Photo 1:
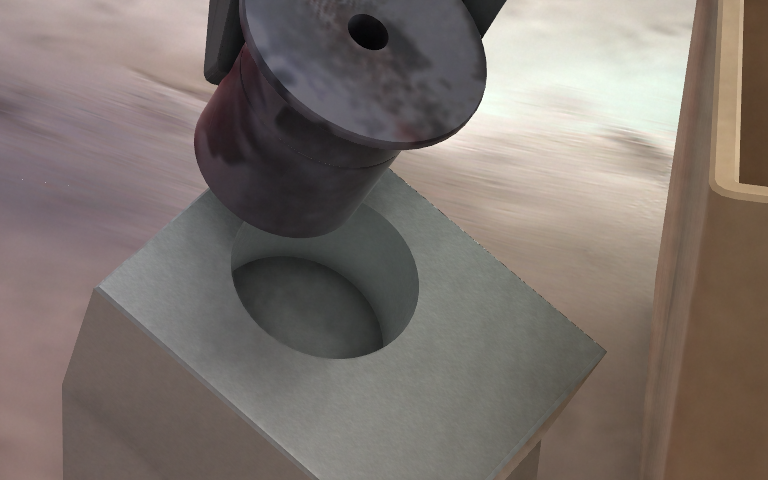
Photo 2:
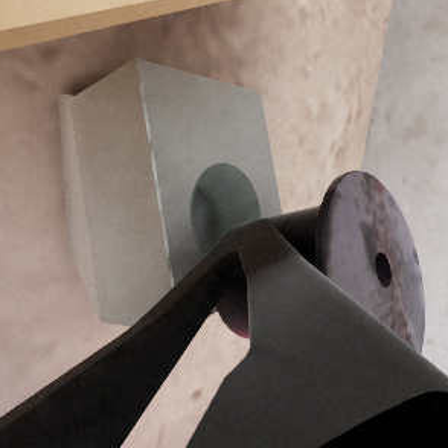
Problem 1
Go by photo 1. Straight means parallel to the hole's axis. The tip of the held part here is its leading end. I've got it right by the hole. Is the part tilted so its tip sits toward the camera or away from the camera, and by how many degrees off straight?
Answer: Tip toward the camera, 5°
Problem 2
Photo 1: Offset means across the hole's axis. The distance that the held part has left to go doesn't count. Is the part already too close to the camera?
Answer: No
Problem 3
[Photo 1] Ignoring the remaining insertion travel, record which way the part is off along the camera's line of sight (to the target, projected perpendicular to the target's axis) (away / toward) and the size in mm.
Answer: Away, 11.8 mm
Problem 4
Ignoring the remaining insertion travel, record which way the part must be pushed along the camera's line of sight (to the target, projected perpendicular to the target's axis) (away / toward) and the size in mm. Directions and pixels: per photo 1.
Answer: Toward, 11.8 mm
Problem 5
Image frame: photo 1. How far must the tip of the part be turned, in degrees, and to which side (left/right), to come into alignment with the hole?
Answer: 7 degrees, right
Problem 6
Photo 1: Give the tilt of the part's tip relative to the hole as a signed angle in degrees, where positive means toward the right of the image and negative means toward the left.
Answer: -7°
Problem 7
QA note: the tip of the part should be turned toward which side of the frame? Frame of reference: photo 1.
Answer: Right
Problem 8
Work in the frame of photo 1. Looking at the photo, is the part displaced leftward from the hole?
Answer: Yes
